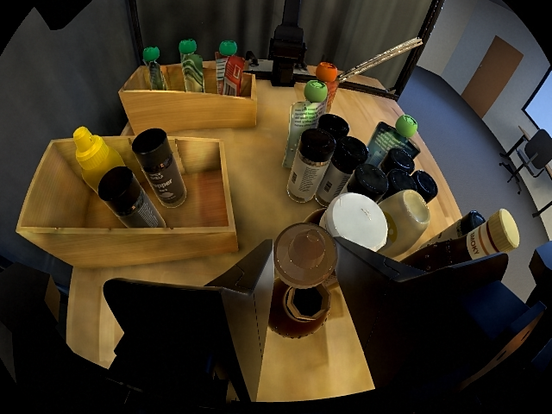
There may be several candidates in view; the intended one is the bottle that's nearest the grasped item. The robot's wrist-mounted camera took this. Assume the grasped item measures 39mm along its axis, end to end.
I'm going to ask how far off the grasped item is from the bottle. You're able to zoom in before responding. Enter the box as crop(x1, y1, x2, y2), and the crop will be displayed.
crop(200, 190, 390, 380)
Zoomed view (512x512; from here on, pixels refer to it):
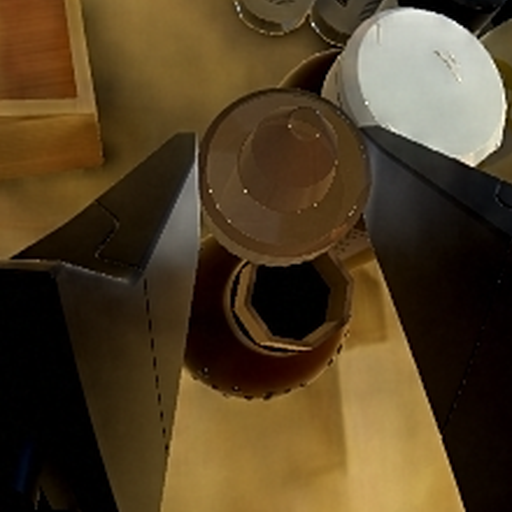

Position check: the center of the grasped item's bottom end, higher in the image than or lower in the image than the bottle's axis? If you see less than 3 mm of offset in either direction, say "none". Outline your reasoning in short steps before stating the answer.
Leading end at [276, 189], bottle at [301, 292]
Gap along the axis ≈ 16.7 mm
Pushed straight on, it lands at [259, 210]
Its miss has a component of 82.9 px toward the top of the picture
Scale that way ≈ 4.47 px/mm
Offset = 82.9 / 4.47 = 18.5 mm
Answer: Higher

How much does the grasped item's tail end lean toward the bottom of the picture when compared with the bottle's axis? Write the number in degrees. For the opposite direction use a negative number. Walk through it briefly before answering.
Leading end at [276, 189]
30 mm back along its center line: [296, 143]
If it were straight, that would be at [322, 131]
The difference has a component of 12.0 px toward the bottom of the picture
At about 6.36 px/mm, that's 12.0 / 6.36 = 1.9 mm
Its tail end leans asin(1.9 / 30) = 4° that way, so its leading end points toward the top of the picture
Answer: +4

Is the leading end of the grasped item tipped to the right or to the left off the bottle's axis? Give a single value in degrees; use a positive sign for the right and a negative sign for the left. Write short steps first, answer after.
Leading end at [276, 189]
30 mm back along its center line: [296, 143]
If it were straight, that would be at [322, 131]
The difference has a component of 26.4 px to the left
At about 6.57 px/mm, that's 26.4 / 6.57 = 4.0 mm
Its tail end leans asin(4.0 / 30) = 8° that way, so its leading end points to the right
Answer: +8
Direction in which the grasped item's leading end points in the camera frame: [0.02, 0.45, 0.89]
